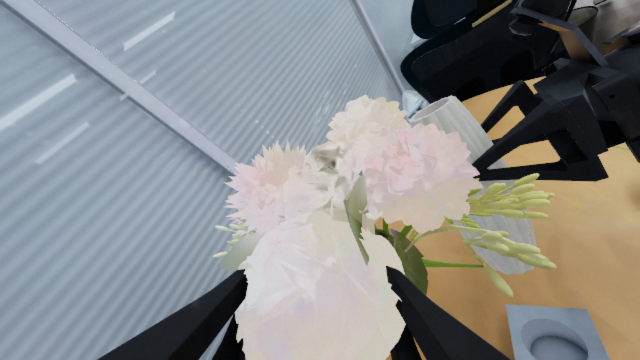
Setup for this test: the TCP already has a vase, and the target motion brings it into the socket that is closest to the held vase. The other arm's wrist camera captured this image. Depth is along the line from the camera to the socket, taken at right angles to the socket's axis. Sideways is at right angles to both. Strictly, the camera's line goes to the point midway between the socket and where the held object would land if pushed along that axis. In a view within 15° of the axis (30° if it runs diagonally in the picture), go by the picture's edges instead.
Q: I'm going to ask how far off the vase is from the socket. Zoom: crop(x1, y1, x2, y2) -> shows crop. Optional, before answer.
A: crop(430, 150, 640, 360)
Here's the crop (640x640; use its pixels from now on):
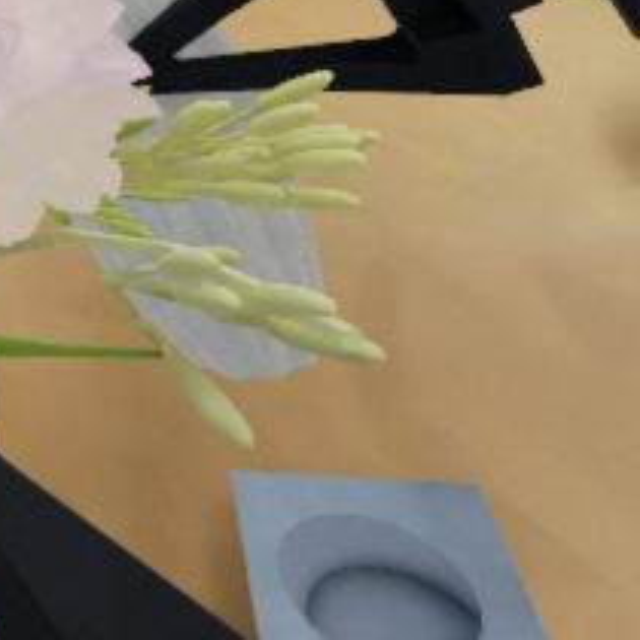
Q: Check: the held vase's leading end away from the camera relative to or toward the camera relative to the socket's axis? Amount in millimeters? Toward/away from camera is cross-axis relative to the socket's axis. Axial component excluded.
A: Away, 5.9 mm
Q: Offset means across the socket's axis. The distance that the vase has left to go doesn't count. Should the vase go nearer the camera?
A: Yes
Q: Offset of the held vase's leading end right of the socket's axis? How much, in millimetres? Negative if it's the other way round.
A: 4.2
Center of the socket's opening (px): x=370, y=584
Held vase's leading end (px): x=244, y=329
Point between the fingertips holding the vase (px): x=114, y=34
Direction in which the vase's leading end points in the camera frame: [0.57, 0.79, 0.21]
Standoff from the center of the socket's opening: 154.1 mm
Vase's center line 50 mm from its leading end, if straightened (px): x=196, y=239
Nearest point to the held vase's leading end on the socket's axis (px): x=238, y=343
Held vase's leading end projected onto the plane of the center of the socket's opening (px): x=374, y=570
